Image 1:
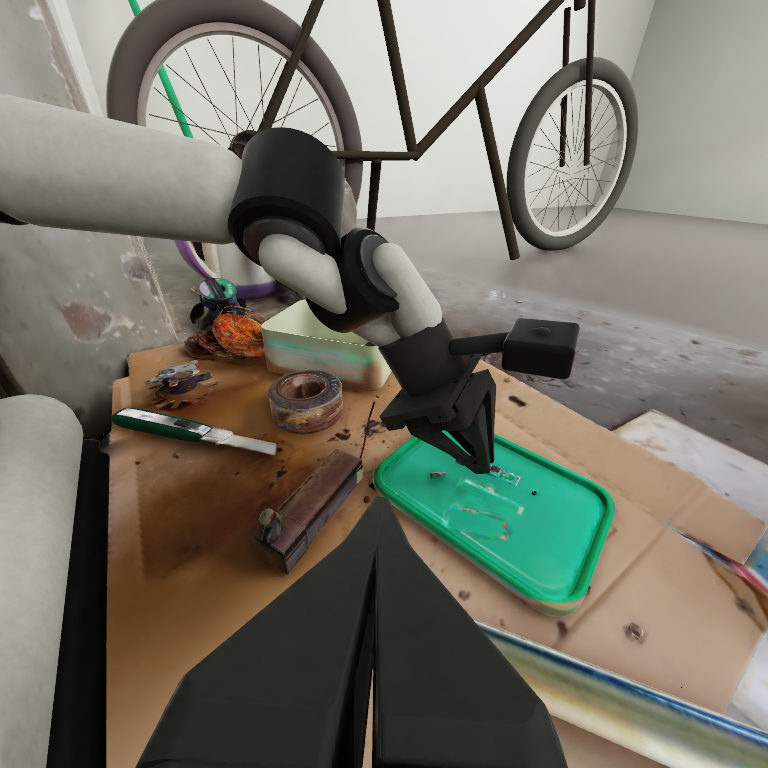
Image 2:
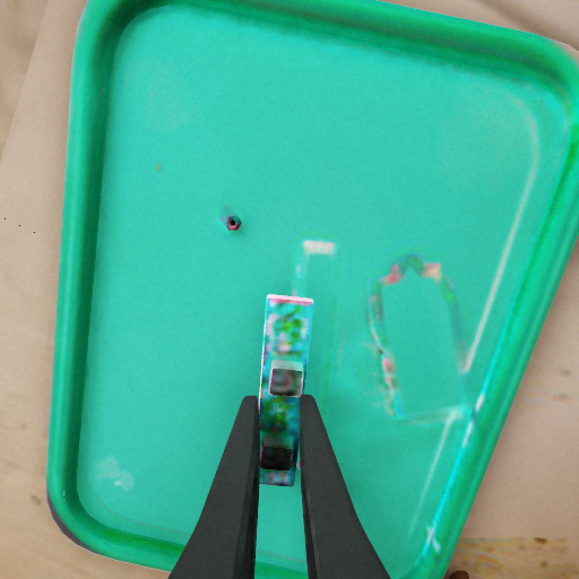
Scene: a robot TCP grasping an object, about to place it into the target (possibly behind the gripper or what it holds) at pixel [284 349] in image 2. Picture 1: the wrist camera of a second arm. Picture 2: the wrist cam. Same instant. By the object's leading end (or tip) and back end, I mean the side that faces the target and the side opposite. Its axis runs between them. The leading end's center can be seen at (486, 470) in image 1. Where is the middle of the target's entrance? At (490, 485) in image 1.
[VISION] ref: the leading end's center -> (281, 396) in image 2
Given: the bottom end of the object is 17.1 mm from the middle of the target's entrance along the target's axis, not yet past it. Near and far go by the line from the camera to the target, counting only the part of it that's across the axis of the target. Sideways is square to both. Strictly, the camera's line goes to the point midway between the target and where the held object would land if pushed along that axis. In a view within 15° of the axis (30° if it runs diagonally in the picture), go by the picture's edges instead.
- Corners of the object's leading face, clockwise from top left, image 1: (460, 454), (520, 477), (515, 487), (455, 462)
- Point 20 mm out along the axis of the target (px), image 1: (494, 470)
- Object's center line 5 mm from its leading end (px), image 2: (281, 407)
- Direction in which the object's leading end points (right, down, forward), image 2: [-0.02, -0.31, 0.95]
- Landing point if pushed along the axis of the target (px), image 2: (285, 368)
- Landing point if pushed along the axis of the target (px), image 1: (483, 482)
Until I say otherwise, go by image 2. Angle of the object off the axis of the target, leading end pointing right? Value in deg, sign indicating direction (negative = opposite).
-5
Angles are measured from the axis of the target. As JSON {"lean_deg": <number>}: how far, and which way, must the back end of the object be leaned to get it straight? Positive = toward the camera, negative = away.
{"lean_deg": 4}
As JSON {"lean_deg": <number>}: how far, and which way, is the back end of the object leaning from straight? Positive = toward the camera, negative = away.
{"lean_deg": -4}
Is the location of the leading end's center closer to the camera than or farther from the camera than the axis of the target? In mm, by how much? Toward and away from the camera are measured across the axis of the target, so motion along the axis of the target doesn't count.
Farther, 6 mm
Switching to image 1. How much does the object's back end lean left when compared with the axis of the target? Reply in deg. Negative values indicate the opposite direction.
5
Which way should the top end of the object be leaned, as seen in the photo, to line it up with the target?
Right
